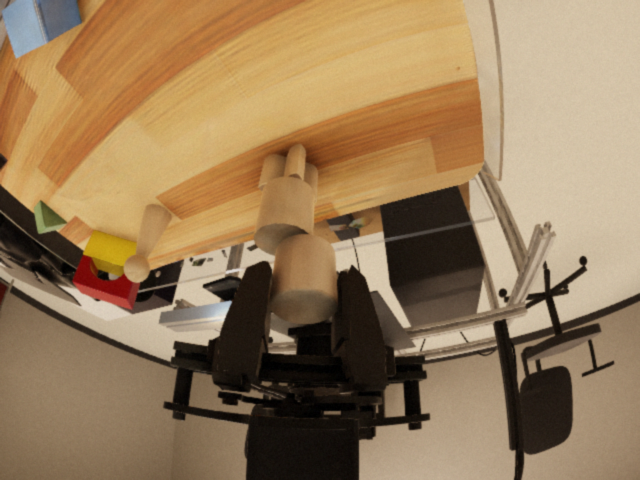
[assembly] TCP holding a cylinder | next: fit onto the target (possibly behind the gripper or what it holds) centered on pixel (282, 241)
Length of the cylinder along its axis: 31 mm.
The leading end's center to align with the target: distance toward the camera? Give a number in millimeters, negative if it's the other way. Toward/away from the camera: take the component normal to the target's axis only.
4.1

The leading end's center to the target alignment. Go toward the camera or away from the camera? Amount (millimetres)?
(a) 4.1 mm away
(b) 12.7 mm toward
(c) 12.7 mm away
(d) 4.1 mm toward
d

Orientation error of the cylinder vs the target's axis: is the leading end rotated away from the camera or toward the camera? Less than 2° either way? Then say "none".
away

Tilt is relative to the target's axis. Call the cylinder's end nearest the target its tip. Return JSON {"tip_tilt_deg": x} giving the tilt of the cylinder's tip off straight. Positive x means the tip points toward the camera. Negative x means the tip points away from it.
{"tip_tilt_deg": -10.8}

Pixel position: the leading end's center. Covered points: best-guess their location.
(305, 254)

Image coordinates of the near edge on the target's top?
(283, 223)

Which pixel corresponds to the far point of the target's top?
(282, 257)

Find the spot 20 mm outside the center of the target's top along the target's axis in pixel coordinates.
(279, 279)

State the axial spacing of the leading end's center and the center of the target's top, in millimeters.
3.6

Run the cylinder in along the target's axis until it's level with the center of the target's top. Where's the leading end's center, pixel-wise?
(305, 248)
